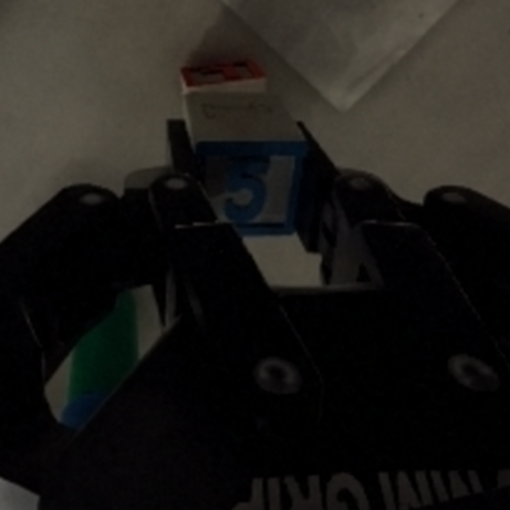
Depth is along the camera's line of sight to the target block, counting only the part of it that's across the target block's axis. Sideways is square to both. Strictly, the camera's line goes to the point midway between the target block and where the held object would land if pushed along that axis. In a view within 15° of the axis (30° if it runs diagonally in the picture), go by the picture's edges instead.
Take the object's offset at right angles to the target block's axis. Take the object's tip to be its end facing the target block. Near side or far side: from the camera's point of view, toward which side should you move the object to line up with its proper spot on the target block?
Far side
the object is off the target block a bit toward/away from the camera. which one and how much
toward, 7.8 mm
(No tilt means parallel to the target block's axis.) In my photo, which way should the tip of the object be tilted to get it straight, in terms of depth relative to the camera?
Away from the camera
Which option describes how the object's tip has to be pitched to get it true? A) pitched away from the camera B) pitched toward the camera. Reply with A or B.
A
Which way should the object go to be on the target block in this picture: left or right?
right
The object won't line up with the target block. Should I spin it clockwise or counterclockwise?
Spin it 7.8° counterclockwise.
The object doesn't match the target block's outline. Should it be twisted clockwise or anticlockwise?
anticlockwise
